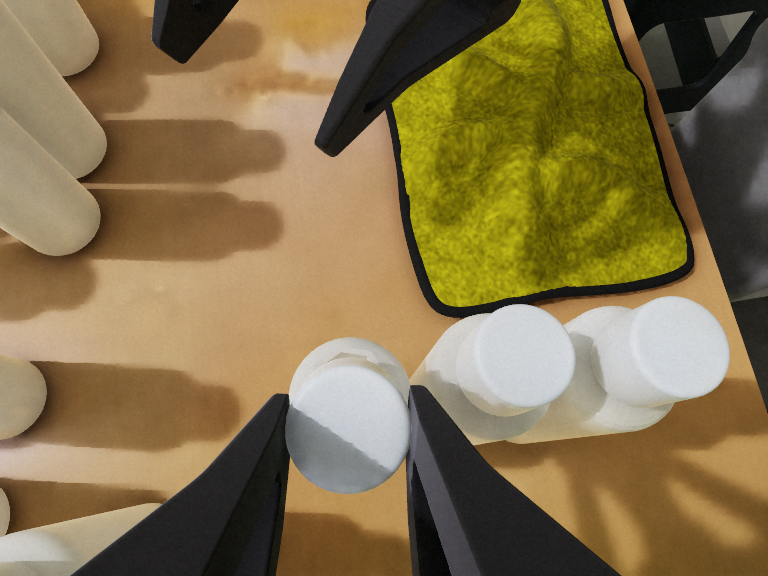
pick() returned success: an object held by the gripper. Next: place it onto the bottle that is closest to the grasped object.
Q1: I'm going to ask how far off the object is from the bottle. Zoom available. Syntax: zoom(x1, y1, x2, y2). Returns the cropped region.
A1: zoom(240, 270, 470, 500)
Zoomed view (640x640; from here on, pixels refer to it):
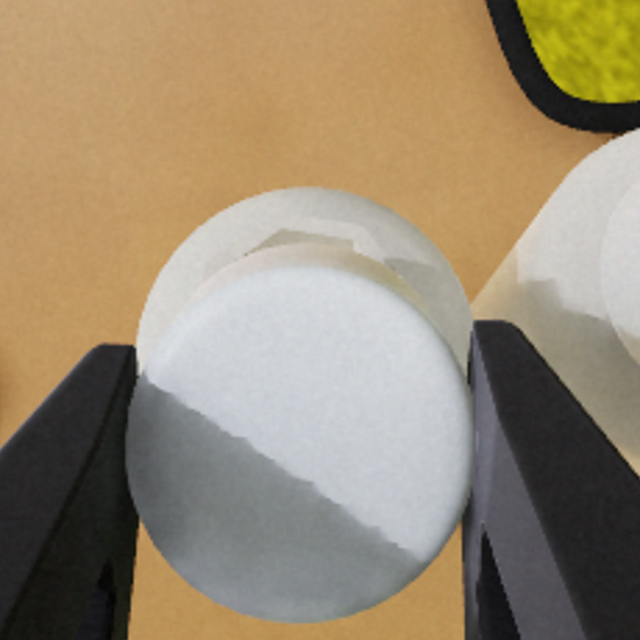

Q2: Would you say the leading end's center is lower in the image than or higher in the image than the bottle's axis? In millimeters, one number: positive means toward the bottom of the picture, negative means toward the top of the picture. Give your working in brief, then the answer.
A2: Leading end at x=305, y=393, bottle at x=304, y=323
Gap along the axis ≈ 3.4 mm
Pushed straight on, it lands at x=305, y=396
Its miss has a component of 72.9 px toward the bottom of the picture
Scale that way ≈ 11.76 px/mm
Offset = 72.9 / 11.76 = 6.2 mm
Answer: 6.2

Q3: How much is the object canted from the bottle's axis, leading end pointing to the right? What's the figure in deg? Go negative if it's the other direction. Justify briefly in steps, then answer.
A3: Leading end at x=305, y=393
20 mm back along its center line: x=302, y=439
If it were straight, that would be at x=302, y=376
The difference has a component of 1.5 px to the right
At about 14.12 px/mm, that's 1.5 / 14.12 = 0.1 mm
Its top leans asin(0.1 / 20) = 0° that way
Answer: 0

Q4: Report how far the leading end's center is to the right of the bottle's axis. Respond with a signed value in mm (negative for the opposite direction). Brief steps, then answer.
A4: Leading end at x=305, y=393, bottle at x=304, y=323
Gap along the axis ≈ 3.4 mm
Pushed straight on, it lands at x=305, y=396
Its miss has a component of 2.5 px to the right
Scale that way ≈ 11.59 px/mm
Offset = 2.5 / 11.59 = 0.2 mm
Answer: 0.2

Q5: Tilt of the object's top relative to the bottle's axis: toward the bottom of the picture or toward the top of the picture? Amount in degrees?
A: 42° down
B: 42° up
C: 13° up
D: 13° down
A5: D

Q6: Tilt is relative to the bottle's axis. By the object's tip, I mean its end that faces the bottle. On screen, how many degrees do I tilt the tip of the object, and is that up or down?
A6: 13°, down

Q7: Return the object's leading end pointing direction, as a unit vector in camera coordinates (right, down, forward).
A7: [-0.05, 0.06, 1.00]

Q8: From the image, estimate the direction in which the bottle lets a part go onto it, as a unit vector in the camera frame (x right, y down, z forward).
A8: [-0.05, 0.28, 0.96]

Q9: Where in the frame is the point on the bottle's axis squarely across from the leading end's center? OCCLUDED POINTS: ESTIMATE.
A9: x=303, y=319
